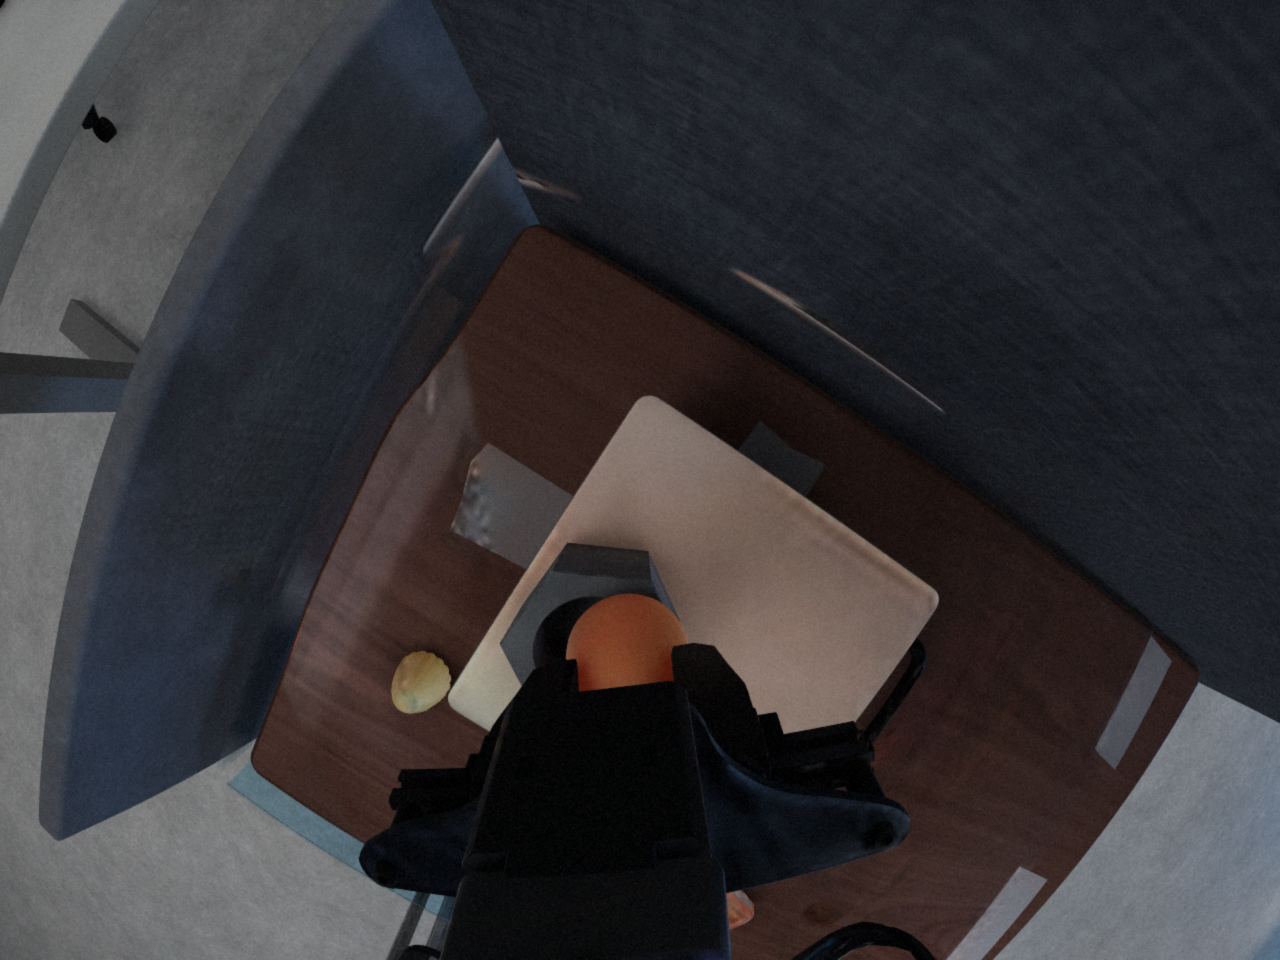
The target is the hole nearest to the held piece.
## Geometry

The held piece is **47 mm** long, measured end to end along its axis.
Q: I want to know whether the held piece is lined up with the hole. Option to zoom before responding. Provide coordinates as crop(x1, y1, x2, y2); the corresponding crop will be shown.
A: crop(480, 460, 770, 750)
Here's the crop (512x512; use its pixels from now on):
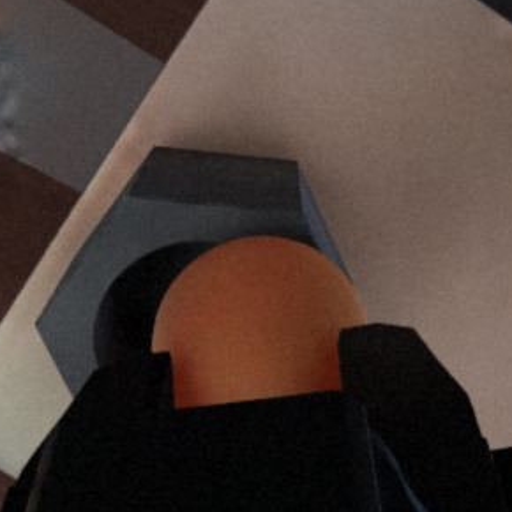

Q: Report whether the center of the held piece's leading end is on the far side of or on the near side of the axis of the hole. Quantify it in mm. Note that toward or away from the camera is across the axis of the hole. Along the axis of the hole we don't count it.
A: near side, 3.1 mm
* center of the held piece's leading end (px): (263, 337)
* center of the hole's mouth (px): (201, 345)
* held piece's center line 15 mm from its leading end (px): (263, 370)
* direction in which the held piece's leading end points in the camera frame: [-0.01, -0.09, 1.00]
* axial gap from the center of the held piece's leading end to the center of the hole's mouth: 1.5 mm
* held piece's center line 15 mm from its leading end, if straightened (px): (262, 370)
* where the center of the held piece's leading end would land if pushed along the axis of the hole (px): (263, 334)
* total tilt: 0 degrees
